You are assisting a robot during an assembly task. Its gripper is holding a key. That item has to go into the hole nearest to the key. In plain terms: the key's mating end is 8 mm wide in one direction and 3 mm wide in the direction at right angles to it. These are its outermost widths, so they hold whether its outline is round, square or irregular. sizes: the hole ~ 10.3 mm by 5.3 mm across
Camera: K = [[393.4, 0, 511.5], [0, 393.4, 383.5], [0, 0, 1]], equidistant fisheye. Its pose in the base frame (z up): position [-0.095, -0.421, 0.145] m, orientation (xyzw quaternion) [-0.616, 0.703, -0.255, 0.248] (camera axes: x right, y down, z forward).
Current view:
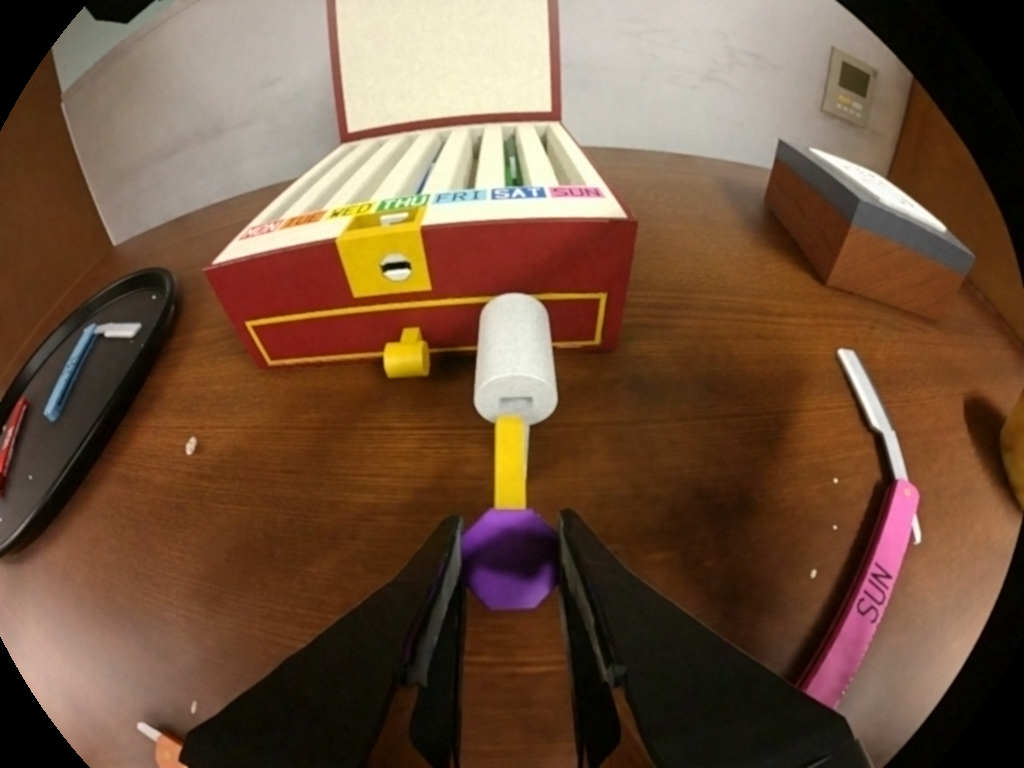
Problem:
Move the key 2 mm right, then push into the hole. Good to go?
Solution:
Not yet. Swing the key's tail end 13° closer to the camera, pivoting on its leading end. Turn it 8° counterclockwise, as seen from its tail end. Then make that move, and push it straight in.
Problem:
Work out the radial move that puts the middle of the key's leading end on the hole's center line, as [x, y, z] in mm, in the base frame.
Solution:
[-0.2, -1.9, 0.0]
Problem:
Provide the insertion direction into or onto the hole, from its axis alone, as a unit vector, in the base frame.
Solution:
[0.99, -0.11, 0.00]
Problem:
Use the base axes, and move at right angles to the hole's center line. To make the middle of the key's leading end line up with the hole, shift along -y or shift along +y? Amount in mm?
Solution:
2 mm -y
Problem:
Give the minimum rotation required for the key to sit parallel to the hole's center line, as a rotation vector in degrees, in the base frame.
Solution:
[1, 13, 0]
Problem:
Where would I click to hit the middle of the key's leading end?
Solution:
(509, 416)
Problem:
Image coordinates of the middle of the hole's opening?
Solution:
(515, 402)
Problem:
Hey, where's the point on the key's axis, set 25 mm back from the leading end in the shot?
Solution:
(509, 501)
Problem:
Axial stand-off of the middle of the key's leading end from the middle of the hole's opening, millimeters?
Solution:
5 mm
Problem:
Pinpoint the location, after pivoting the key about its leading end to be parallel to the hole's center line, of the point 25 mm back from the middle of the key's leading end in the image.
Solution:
(509, 494)
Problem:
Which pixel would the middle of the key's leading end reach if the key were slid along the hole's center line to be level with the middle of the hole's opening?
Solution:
(509, 402)
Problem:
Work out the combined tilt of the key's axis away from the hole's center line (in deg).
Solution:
13
